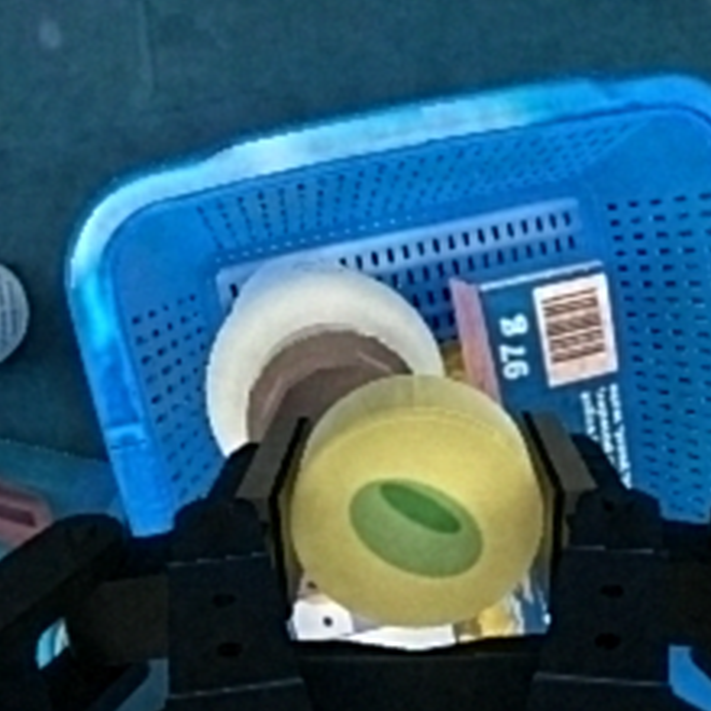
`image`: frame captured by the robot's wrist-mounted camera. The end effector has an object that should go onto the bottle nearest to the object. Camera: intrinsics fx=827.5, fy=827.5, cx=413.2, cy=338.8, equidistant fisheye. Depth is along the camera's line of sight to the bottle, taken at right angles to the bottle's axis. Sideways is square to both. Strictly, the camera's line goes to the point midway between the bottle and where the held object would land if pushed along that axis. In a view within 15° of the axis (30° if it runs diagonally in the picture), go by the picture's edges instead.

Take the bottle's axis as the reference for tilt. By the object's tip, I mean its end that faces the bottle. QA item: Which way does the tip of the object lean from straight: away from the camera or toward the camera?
The tip leans 4° toward the camera.
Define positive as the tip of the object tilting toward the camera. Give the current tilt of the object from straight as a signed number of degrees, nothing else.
4
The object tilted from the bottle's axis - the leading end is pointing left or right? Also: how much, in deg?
12 deg right
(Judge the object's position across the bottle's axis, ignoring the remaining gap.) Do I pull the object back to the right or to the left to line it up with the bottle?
left
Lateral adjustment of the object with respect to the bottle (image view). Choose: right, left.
Left
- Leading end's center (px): [415, 479]
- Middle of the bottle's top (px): [343, 438]
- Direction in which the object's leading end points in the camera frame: [-0.01, -0.28, 0.96]
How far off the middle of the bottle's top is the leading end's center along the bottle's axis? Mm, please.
Hard to tell at this size: probably 20 to 39 mm. A closer look would settle it.
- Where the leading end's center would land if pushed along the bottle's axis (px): [389, 436]
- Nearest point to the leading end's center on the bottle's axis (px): [360, 483]
